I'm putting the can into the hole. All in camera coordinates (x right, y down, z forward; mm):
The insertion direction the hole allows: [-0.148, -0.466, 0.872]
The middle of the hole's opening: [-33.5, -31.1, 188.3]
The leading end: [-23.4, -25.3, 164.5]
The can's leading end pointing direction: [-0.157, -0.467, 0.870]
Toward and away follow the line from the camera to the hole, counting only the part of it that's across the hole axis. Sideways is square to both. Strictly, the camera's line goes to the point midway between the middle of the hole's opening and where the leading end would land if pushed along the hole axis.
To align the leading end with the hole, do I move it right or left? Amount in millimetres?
Left, 6 mm
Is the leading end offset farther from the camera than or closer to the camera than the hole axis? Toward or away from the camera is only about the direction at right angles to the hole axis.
Closer
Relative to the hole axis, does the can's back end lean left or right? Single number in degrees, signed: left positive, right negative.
-0.5
